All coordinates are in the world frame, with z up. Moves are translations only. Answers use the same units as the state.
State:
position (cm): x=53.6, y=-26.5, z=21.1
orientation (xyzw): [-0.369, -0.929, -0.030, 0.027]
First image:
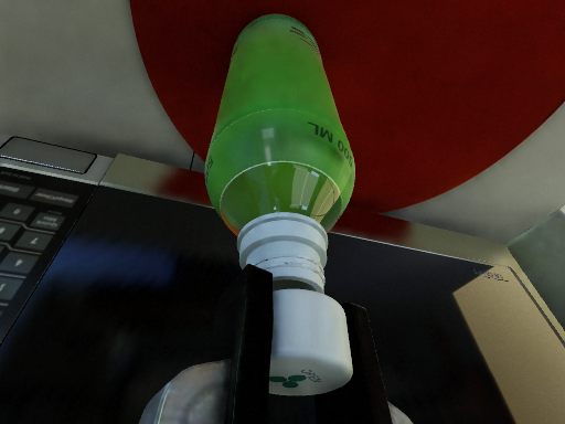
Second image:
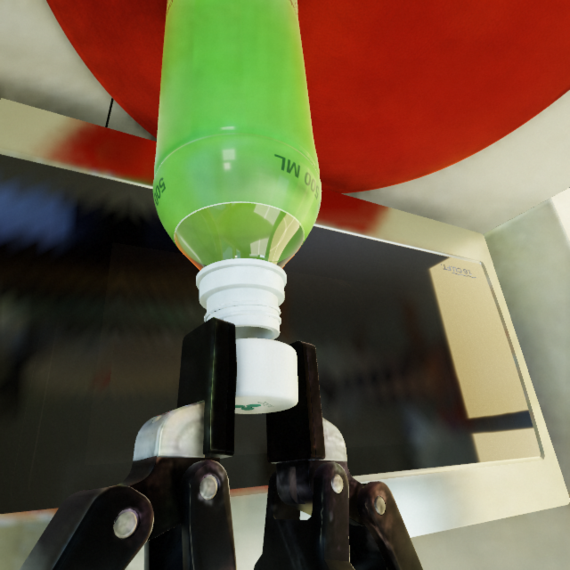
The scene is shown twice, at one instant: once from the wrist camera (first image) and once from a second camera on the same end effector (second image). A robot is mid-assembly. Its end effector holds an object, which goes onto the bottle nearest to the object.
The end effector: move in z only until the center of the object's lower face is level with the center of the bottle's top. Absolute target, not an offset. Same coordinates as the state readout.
x=53.6, y=-26.5, z=20.5
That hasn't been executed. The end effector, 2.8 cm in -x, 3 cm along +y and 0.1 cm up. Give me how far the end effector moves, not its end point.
x=-2.8, y=3.0, z=0.1
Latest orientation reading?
[-0.369, -0.929, -0.030, 0.027]
